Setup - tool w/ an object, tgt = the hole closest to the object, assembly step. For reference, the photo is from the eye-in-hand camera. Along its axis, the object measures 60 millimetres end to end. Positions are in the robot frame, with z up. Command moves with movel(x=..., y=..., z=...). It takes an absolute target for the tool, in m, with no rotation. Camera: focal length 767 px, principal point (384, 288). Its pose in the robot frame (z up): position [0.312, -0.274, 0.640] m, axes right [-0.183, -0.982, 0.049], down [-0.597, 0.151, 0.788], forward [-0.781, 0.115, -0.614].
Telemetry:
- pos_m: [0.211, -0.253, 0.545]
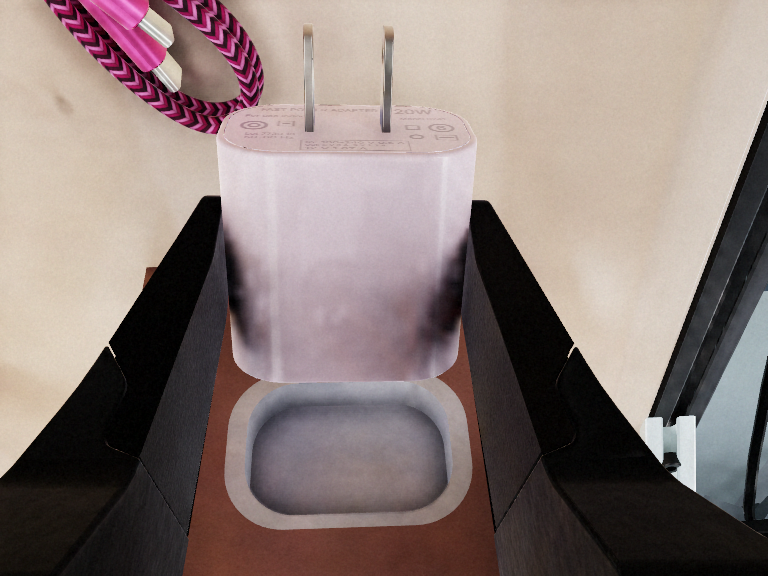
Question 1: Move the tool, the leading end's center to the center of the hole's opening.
movel(x=0.172, y=-0.245, z=0.547)
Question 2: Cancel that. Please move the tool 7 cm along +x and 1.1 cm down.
movel(x=0.281, y=-0.253, z=0.534)
